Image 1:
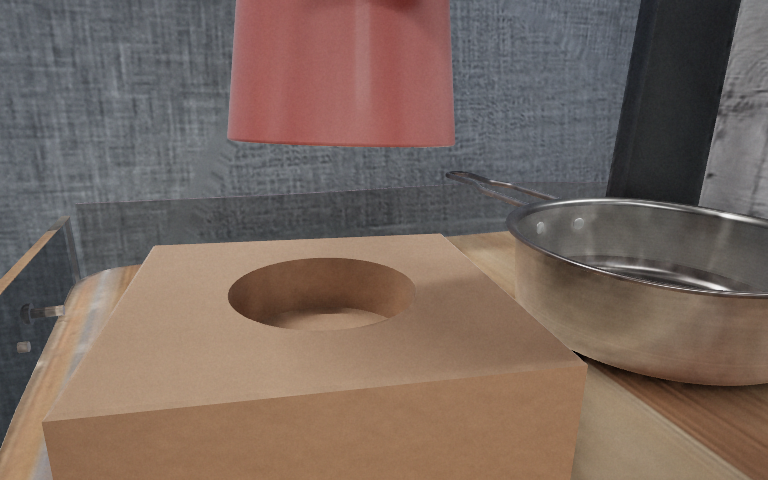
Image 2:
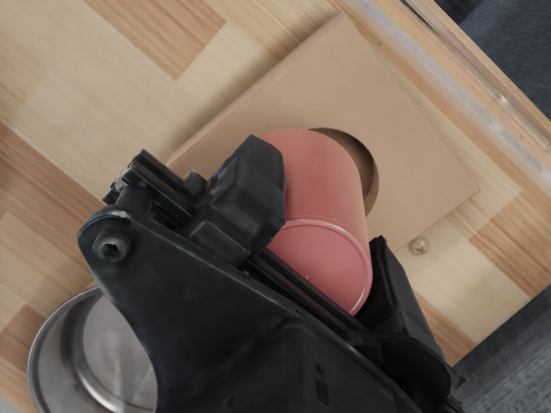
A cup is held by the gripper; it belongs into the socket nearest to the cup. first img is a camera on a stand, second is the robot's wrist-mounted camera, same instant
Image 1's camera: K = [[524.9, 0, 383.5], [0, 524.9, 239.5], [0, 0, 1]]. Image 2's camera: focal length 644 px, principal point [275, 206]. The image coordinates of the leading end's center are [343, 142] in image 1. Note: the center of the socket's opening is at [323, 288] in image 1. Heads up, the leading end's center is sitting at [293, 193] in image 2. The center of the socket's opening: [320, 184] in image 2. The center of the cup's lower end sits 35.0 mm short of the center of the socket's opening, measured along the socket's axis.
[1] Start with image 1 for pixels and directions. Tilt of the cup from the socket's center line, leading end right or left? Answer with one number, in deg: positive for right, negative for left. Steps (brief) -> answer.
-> Leading end at [343, 142]
20 mm back along its center line: [344, 30]
If it were straight, that would be at [343, 28]
The difference has a component of 1.5 px right
At about 5.58 px/mm, that's 1.5 / 5.58 = 0.3 mm
Its back end leans asin(0.3 / 20) = 1° that way, so its leading end points left
Answer: -1
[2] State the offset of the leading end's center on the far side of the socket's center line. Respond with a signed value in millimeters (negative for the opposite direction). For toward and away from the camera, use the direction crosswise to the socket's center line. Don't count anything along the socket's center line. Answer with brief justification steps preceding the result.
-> Image 1: leading end at [343, 142], socket at [323, 288]
Image 2: leading end at [293, 193], socket at [320, 184]
Let g be the gap along the axis, d the offset away from image 1's camera, and s the offset to the right in image 1
s ≈ 4.2 mm
In image 1 it looks 27.4 mm out along the axis: 0.92 g + 0.38 d - 0.01 s = 27.4
In image 2 it looks 1.0 mm out along the axis: 0.31 g + 0.88 d + 0.35 s = 1.0
Solving: g = 35.2 mm, d = -12.9 mm
Answer: -12.9
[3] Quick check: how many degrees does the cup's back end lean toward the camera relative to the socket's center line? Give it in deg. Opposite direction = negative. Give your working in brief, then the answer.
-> If it were straight, the cup would be seen about 83° from end-on
It's seen about 88° from end-on
Its back end leans 88 - 83 = 5° away from the camera, so its leading end points toward the camera
Answer: -5
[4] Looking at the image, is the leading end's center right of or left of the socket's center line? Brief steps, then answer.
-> Leading end at [343, 142], socket at [323, 288]
Gap along the axis ≈ 35.0 mm
Pushed straight in, it lands at [343, 311]
Its miss has a component of 19.2 px right
Scale that way ≈ 4.56 px/mm
Offset = 19.2 / 4.56 = 4.2 mm
Answer: right
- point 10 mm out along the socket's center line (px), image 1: [323, 246]
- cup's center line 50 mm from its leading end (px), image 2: [304, 274]
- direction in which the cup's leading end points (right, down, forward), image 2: [-0.03, -0.41, 0.91]
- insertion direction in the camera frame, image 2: [0.01, -0.34, 0.94]
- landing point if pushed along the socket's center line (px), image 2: [292, 162]
